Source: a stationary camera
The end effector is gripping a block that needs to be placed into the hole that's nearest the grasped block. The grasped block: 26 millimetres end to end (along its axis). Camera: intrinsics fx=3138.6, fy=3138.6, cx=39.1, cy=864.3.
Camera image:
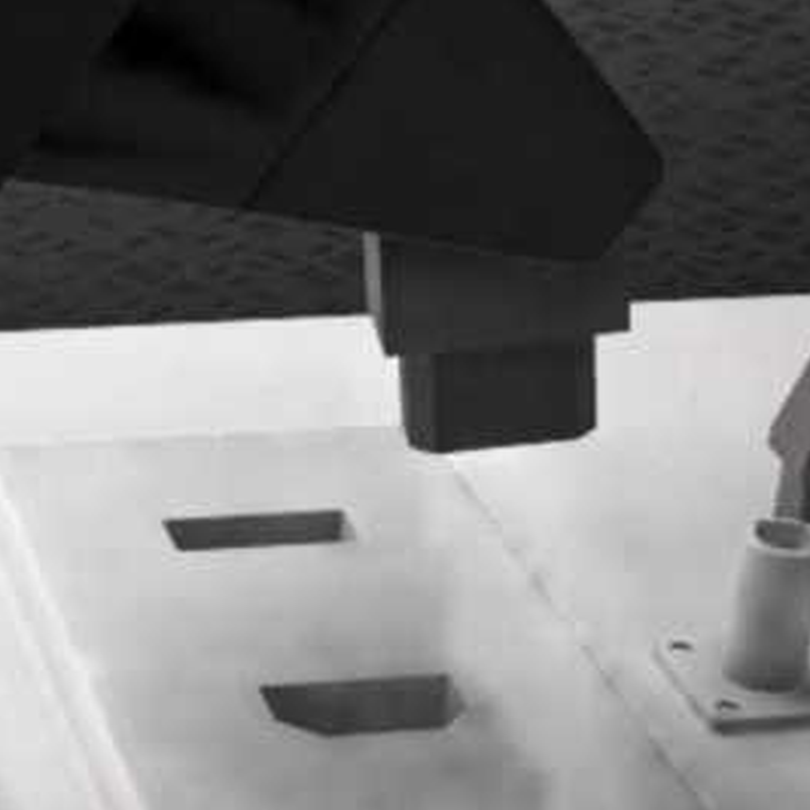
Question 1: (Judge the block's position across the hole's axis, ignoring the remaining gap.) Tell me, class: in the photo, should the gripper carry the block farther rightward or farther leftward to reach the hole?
It should carry it farther leftward.

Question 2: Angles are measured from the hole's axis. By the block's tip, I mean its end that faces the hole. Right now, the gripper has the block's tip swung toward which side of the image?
Right

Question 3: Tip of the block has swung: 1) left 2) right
2

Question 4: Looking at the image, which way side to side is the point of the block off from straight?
Right
